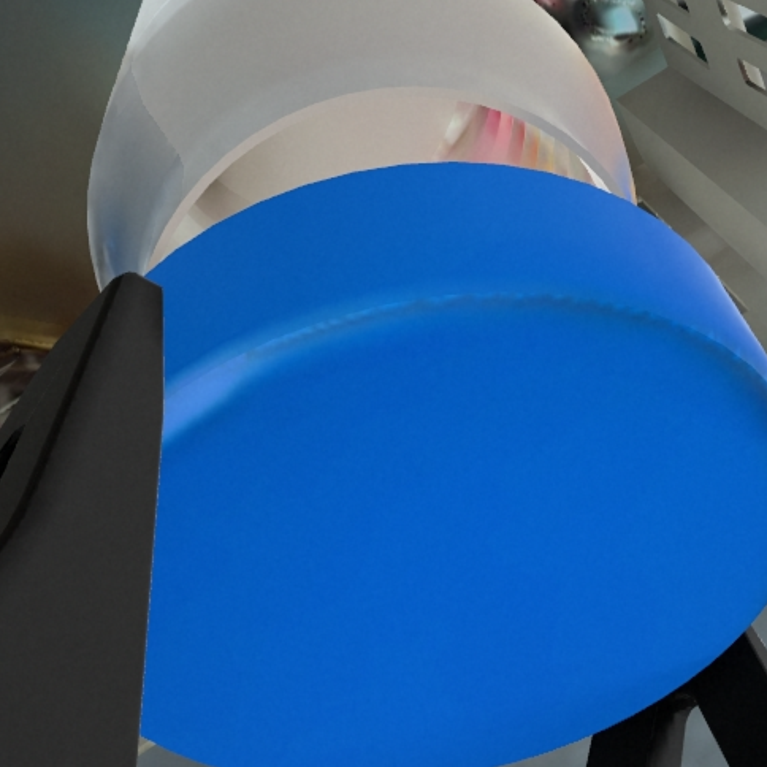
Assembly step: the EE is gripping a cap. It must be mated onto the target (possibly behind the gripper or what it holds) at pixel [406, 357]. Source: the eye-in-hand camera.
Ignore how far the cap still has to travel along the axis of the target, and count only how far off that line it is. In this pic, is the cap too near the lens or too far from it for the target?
Too near
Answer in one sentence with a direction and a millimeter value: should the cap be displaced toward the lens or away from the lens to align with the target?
It should be displaced 0.8 mm away from the lens.
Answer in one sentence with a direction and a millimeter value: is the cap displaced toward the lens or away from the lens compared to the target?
It is displaced 0.8 mm toward the lens.
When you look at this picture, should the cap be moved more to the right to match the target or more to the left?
right
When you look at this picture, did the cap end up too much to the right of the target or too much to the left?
left
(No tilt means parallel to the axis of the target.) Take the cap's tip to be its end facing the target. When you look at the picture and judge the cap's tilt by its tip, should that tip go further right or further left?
The tip should go further left.
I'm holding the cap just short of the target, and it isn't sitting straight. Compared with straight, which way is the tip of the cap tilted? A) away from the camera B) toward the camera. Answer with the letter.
B
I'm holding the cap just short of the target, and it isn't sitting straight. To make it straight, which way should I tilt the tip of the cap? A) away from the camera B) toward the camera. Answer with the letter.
A
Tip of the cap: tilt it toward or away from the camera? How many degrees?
Away, 10°
